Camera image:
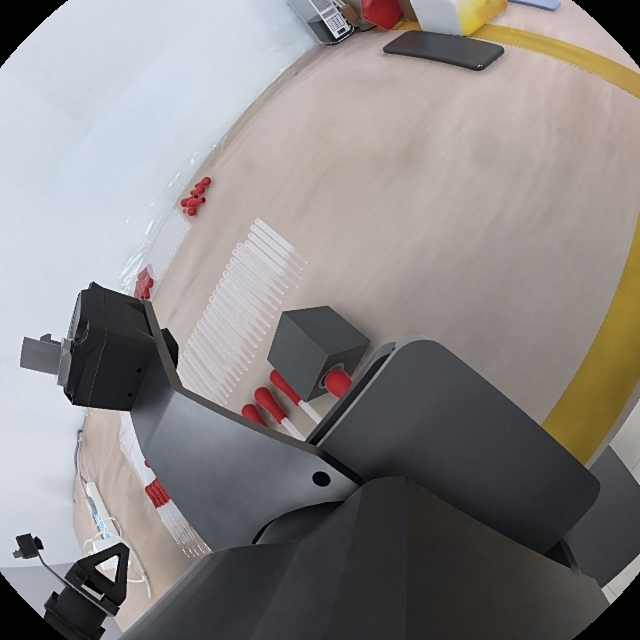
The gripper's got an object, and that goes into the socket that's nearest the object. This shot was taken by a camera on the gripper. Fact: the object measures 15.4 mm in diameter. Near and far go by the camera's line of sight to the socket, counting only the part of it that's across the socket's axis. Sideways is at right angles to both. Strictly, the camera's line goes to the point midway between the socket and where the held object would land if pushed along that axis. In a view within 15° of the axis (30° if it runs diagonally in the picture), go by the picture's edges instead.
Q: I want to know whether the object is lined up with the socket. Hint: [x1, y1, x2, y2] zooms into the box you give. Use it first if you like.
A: [280, 310, 380, 410]
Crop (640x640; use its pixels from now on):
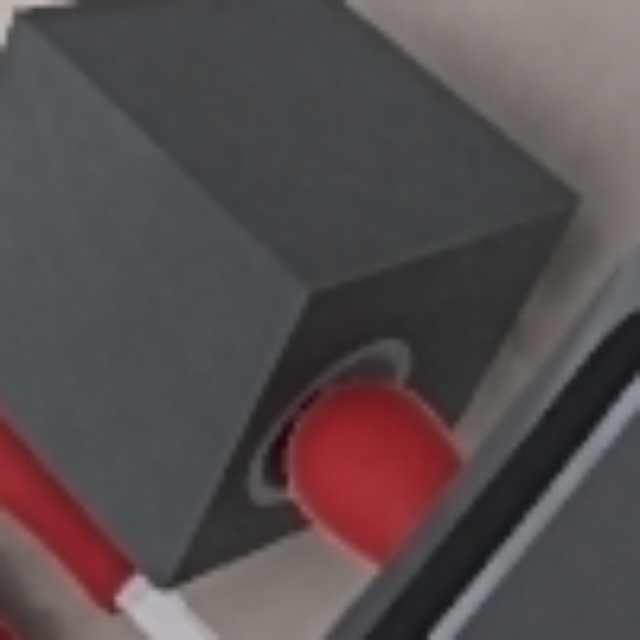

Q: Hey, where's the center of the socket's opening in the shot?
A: (331, 423)

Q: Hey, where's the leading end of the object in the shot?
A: (317, 410)

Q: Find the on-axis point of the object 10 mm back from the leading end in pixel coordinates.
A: (383, 477)

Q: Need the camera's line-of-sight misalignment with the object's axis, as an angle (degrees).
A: 62

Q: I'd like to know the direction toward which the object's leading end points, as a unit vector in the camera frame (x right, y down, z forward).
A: [-0.60, -0.53, 0.60]

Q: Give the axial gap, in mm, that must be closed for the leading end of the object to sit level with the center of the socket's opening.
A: 1 mm

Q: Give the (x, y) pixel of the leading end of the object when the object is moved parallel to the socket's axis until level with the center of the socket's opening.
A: (311, 404)

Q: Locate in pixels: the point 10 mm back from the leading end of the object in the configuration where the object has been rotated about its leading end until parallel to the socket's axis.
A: (387, 479)

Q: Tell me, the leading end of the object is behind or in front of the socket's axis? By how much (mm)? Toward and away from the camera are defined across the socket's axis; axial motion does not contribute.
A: 7 mm in front

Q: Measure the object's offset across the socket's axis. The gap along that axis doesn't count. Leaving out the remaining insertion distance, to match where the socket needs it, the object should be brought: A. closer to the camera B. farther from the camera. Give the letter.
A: B

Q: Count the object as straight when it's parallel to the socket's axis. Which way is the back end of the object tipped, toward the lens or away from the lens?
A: Toward the lens

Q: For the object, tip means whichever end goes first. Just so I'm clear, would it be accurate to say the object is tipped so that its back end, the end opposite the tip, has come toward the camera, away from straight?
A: Yes
